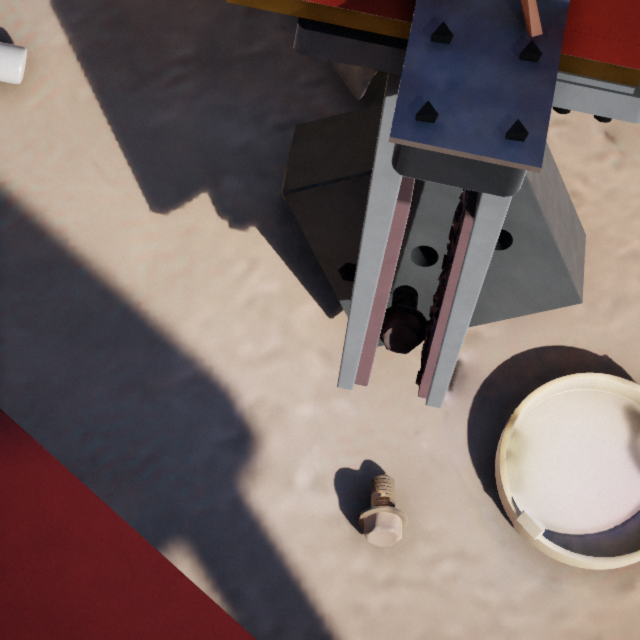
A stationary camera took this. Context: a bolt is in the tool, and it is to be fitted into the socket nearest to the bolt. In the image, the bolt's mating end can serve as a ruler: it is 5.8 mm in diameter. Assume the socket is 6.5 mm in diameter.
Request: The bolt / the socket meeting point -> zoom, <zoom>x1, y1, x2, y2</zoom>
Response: <zoom>310, 180, 500, 370</zoom>
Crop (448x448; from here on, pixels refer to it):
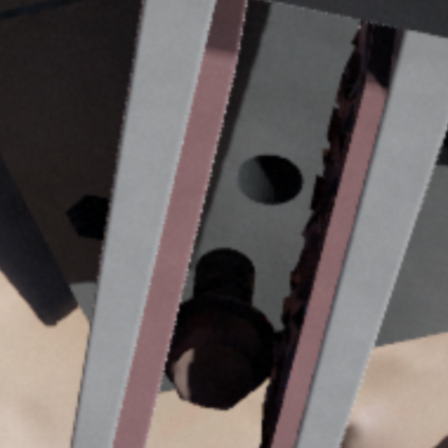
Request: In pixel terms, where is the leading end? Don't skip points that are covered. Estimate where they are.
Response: x=225, y=270
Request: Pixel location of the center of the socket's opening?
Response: x=269, y=179
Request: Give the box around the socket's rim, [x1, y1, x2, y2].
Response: [236, 154, 303, 204]
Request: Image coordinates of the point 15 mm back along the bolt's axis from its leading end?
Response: x=215, y=356
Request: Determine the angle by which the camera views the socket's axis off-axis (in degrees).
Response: 42.0 degrees
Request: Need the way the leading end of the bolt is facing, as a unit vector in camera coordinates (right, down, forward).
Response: [0.09, -0.55, 0.83]
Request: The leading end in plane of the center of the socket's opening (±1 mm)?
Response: No
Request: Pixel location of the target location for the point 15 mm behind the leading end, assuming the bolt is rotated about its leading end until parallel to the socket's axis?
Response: x=211, y=377
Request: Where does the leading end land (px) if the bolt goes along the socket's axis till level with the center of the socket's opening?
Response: x=234, y=199
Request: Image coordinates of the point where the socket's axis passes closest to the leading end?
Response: x=260, y=250
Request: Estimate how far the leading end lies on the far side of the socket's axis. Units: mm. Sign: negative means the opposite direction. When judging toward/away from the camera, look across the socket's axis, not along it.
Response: 3.1
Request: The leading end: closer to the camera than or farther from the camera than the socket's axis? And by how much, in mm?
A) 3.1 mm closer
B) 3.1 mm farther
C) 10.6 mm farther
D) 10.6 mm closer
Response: B
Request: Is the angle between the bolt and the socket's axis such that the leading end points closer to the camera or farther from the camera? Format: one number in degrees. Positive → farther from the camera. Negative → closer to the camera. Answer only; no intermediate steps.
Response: 9.8
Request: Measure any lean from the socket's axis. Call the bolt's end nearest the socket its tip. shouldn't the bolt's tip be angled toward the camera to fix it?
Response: yes
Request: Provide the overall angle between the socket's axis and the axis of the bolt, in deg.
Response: 9.8 degrees
